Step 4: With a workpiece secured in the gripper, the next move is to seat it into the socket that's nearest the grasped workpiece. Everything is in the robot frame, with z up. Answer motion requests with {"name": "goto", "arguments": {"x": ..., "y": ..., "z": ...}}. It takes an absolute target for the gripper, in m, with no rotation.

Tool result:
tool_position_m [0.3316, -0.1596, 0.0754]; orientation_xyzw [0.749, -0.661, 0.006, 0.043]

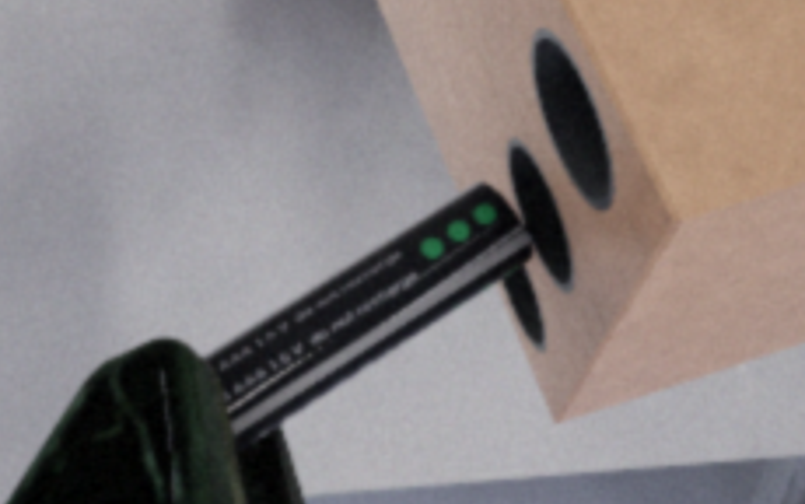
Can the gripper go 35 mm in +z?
{"name": "goto", "arguments": {"x": 0.3316, "y": -0.1596, "z": 0.1104}}
